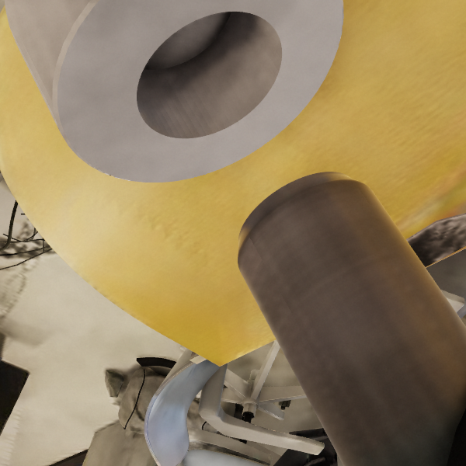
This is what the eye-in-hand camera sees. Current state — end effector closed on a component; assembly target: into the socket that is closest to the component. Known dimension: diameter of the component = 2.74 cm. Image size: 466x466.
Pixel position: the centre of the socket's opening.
x=212, y=81

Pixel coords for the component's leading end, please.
x=298, y=218

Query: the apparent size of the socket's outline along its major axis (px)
159 px

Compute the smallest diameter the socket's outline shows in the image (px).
108 px

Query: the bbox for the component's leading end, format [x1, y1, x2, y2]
[235, 169, 357, 261]

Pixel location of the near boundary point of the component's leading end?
x=278, y=186

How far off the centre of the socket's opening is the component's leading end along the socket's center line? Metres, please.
0.036 m

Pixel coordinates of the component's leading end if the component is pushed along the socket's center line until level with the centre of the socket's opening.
x=209, y=74

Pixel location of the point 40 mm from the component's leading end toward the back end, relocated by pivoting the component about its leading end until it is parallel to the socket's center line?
x=418, y=413

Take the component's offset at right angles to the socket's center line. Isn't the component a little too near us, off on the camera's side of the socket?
Yes

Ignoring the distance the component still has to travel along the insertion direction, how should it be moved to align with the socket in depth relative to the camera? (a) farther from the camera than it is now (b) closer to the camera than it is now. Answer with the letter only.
a

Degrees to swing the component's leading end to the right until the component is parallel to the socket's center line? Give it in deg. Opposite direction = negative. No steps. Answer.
0

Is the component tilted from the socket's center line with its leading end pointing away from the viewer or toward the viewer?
Away

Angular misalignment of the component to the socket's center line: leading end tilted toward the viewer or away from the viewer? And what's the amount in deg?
Away, 5 deg
